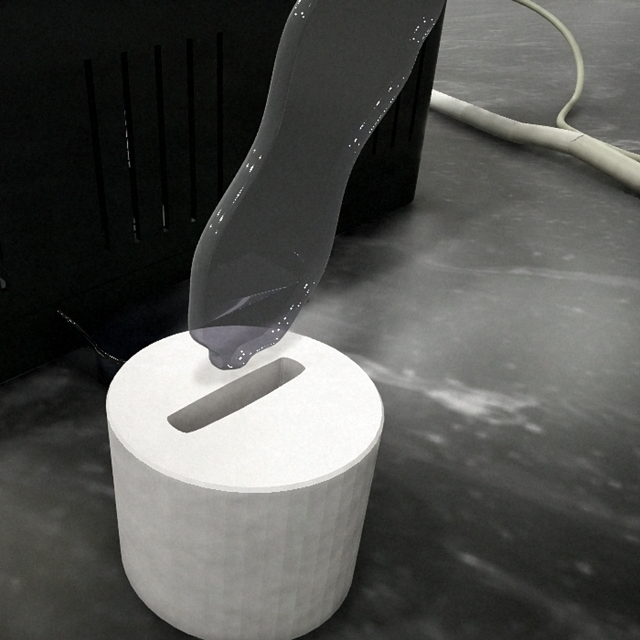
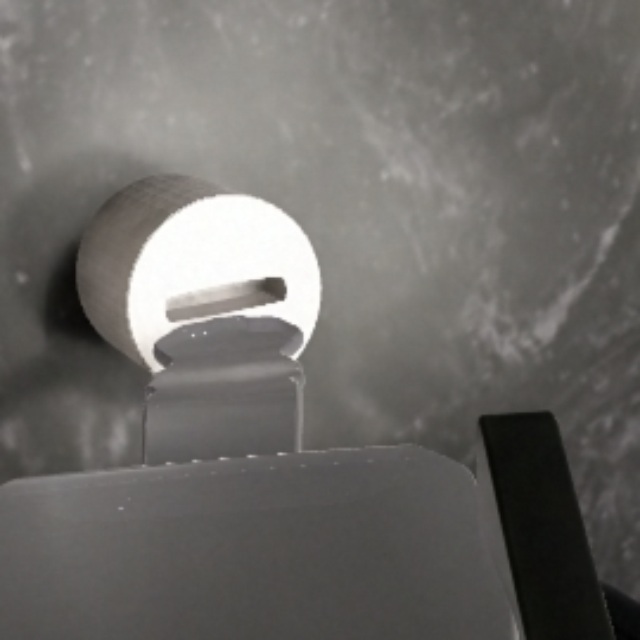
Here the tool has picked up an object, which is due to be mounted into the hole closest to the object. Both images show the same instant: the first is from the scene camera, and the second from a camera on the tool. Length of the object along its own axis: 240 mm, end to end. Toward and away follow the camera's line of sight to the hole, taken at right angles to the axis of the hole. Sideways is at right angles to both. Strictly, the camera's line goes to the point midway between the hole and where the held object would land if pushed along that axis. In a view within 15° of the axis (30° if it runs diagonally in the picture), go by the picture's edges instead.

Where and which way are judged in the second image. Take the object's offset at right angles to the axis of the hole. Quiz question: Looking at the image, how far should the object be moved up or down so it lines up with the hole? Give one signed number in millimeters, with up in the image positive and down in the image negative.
+3.9 mm

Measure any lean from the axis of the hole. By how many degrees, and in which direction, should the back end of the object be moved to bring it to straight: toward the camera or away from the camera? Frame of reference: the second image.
21.7°, away from the camera

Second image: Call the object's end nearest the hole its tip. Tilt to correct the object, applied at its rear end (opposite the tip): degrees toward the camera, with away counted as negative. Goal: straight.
-21.7°
